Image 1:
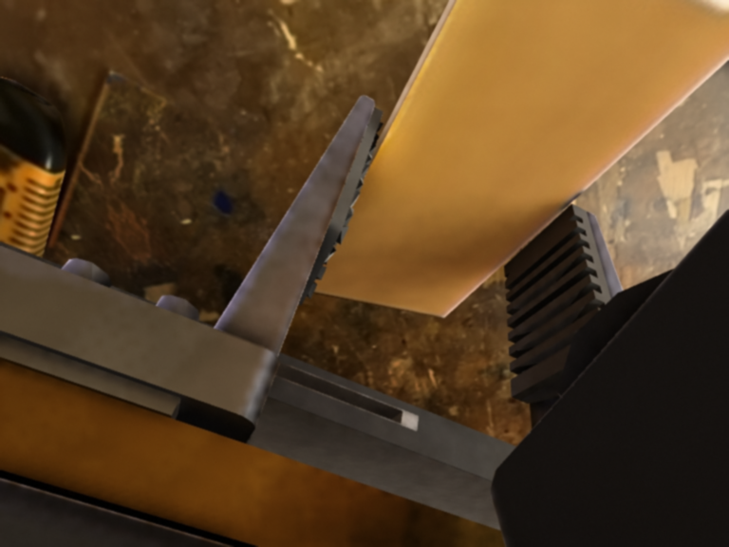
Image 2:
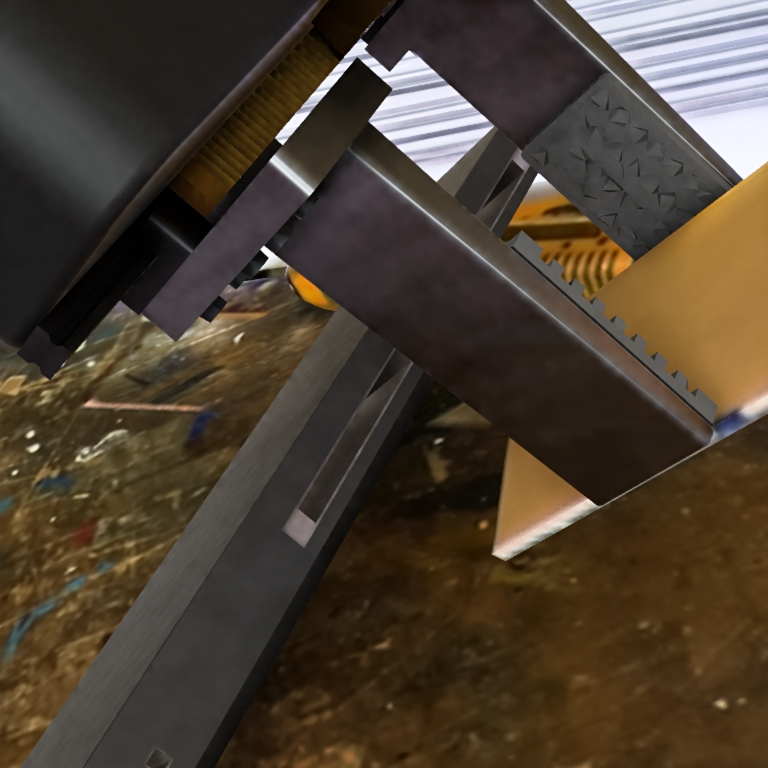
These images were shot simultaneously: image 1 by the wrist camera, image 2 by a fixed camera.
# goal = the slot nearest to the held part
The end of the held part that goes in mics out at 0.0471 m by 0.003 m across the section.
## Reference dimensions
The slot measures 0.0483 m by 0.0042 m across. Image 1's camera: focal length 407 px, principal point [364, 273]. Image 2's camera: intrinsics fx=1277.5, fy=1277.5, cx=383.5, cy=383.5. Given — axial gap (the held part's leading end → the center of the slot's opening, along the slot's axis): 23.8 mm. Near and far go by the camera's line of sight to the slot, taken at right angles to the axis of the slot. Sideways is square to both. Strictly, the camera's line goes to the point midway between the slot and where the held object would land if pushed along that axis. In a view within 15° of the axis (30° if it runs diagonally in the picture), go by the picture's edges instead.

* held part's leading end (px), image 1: [378, 302]
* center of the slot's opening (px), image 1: [334, 390]
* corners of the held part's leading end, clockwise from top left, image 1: [305, 283], [441, 310], [443, 318], [304, 291]
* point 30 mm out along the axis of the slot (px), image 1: [372, 349]
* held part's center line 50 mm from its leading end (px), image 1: [472, 184]
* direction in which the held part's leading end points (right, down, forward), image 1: [-0.39, 0.57, 0.72]
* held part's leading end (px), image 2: [511, 449]
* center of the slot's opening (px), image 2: [358, 430]
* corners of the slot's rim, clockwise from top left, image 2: [396, 348], [411, 361], [315, 523], [298, 508]
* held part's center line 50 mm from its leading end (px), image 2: [707, 319]
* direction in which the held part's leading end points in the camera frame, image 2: [-0.54, 0.44, 0.71]
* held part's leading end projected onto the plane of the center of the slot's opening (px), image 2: [436, 499]
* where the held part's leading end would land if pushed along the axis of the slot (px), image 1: [350, 337]
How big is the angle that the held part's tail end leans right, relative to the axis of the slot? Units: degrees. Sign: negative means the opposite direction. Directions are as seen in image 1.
+1
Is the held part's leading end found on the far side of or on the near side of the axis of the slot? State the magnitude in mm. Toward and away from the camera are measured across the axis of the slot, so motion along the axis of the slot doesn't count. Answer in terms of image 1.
far side, 19.6 mm
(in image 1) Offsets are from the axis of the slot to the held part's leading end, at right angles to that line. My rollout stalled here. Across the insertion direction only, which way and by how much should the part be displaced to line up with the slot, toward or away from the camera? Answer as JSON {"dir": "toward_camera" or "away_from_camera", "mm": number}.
{"dir": "toward_camera", "mm": 19.6}
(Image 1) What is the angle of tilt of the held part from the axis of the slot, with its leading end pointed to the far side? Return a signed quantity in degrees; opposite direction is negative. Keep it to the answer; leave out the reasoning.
0
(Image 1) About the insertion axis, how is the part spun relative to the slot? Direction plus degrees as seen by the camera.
CCW 15°
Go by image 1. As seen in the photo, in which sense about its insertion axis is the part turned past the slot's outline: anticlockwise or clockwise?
anticlockwise
